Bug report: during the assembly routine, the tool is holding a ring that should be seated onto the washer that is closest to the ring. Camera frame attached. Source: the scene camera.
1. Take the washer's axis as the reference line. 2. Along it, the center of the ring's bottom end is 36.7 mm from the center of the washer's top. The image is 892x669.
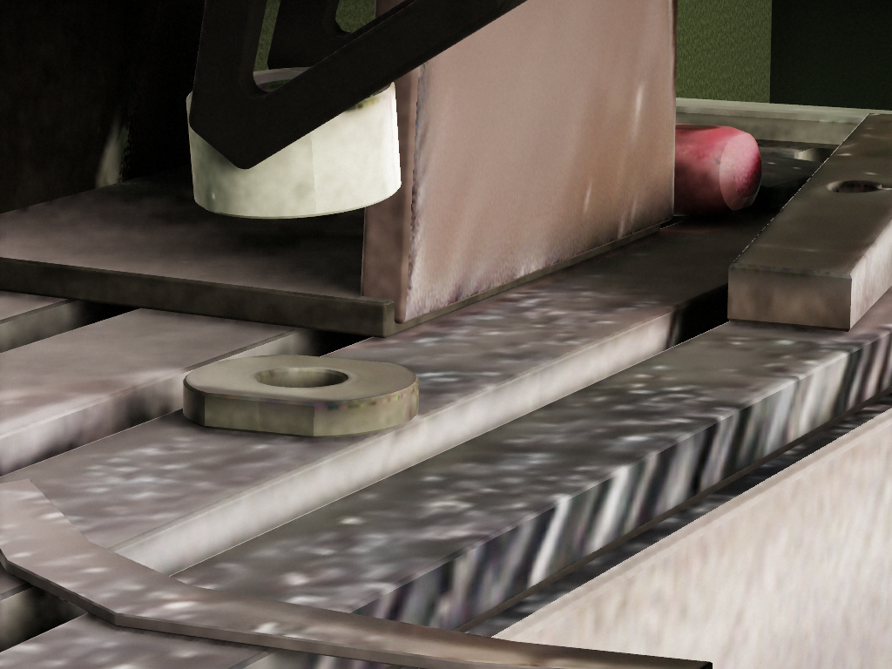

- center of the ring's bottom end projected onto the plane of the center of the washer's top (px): (298, 377)
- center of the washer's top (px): (301, 377)
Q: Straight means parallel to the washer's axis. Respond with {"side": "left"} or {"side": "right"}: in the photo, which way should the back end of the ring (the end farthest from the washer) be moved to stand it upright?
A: {"side": "right"}
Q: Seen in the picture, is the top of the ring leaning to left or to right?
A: left
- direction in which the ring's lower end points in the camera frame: [0.06, 0.96, 0.28]
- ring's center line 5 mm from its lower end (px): (296, 167)
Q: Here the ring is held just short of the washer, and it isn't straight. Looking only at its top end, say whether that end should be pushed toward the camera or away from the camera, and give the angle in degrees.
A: Away from the camera, 5°
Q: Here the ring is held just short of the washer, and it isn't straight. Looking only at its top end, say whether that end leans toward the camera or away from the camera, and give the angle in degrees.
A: Toward the camera, 5°
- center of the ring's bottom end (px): (298, 192)
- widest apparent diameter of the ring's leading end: 206 px
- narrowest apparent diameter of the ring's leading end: 50 px
